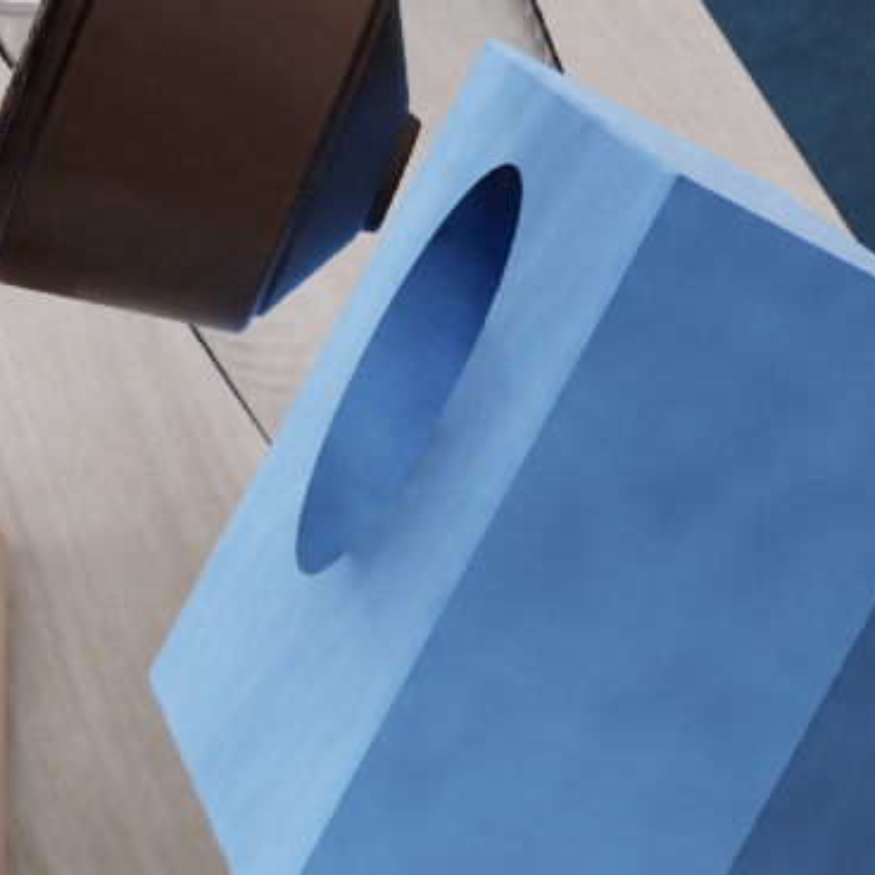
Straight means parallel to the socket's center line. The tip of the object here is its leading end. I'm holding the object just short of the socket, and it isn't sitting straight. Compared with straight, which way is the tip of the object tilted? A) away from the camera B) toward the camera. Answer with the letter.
B

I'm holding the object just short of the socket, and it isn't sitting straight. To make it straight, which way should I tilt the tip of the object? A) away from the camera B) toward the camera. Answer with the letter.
A

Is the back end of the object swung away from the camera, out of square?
Yes

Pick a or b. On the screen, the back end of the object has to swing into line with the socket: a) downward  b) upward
b

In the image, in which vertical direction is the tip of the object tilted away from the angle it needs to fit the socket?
Up

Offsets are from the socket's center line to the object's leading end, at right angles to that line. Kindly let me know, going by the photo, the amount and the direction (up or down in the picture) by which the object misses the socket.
Up, 15.7 mm

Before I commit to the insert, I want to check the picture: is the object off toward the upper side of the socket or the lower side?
It's off toward the upper side in the picture.

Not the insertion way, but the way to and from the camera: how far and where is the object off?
26.4 mm too close to the camera
